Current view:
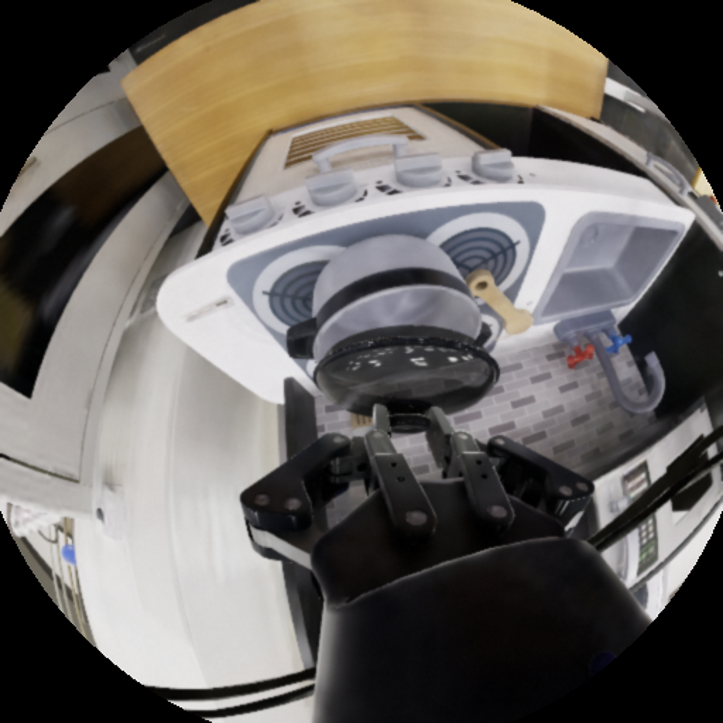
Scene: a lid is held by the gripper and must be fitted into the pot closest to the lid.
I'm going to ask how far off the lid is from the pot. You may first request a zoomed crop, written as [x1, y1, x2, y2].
[290, 220, 570, 500]
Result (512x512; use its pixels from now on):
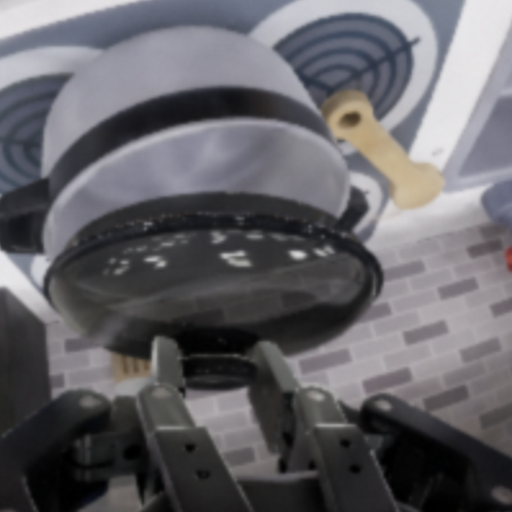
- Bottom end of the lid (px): (212, 276)
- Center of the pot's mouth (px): (202, 233)
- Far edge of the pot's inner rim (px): (216, 289)
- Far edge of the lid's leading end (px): (224, 324)
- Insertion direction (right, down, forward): [-0.14, -0.87, 0.47]
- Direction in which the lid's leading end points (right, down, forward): [0.05, -0.90, 0.44]
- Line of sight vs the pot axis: 61°
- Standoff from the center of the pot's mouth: 21.9 mm
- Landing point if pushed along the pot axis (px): (200, 225)
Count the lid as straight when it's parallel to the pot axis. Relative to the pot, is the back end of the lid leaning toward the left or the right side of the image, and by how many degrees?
Toward the left side, 11 degrees
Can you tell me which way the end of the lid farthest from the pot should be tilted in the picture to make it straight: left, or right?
Right
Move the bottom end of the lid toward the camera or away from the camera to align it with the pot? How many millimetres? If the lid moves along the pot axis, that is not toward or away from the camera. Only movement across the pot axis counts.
Away, 6.7 mm
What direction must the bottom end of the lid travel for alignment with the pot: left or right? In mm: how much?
Right, 0.1 mm
